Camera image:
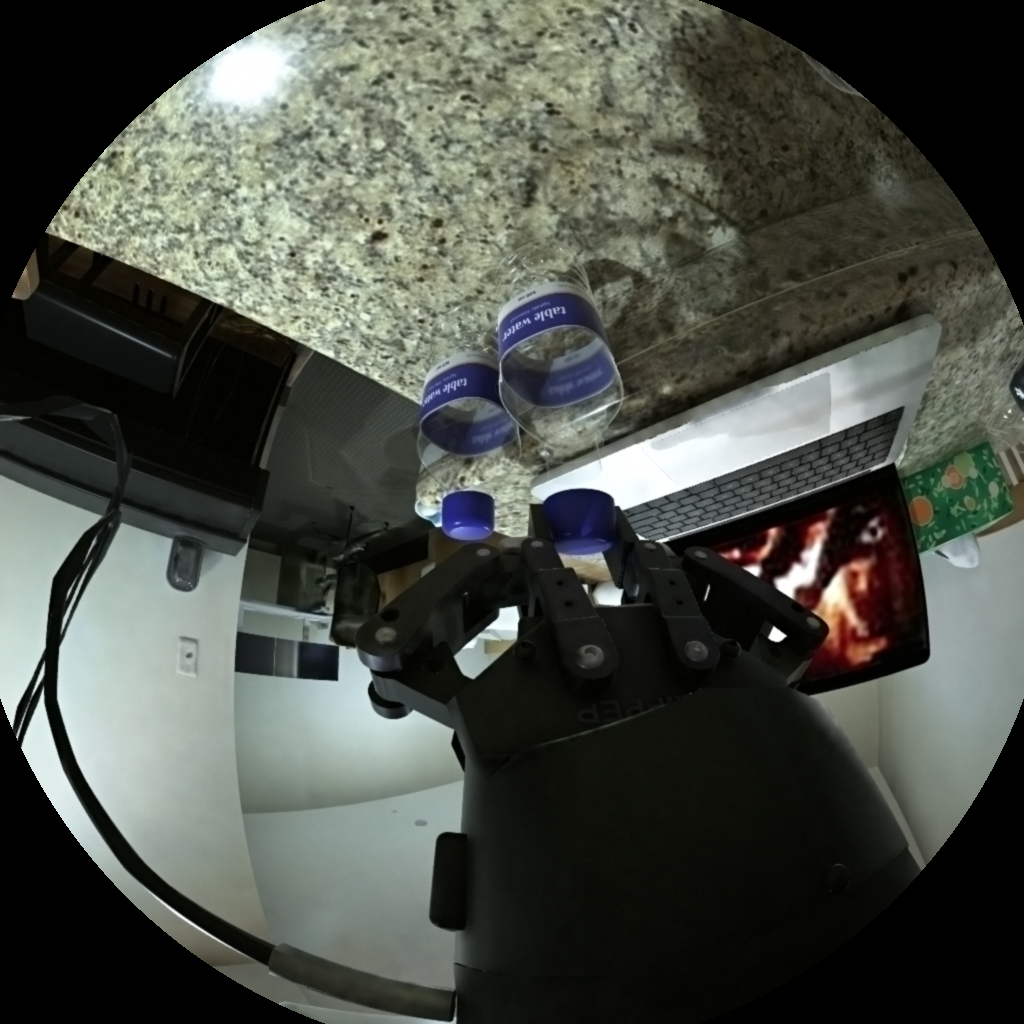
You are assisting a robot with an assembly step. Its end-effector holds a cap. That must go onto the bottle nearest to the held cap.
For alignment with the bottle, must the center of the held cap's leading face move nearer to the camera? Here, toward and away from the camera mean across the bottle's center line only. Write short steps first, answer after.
Leading end at (578, 503), bottle at (574, 472)
Gap along the axis ≈ 16.4 mm
Pushed straight on, it lands at (574, 470)
Its miss has a component of 2.1 px nearer to the camera
Scale that way ≈ 1.03 px/mm
Offset = 2.1 / 1.03 = 2.0 mm
Answer: No
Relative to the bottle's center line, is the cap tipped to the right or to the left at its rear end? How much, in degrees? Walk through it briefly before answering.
Leading end at (578, 503)
20 mm back along its center line: (580, 547)
If it were straight, that would be at (583, 547)
The difference has a component of 3.4 px to the left
At about 2.39 px/mm, that's 3.4 / 2.39 = 1.4 mm
Its rear end leans asin(1.4 / 20) = 4° that way, so its leading end points to the right
Answer: 4° left
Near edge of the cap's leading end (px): (576, 487)
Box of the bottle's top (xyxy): [547, 458, 601, 485]
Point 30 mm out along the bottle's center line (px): (582, 534)
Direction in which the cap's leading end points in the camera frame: [0.03, -0.92, 0.38]
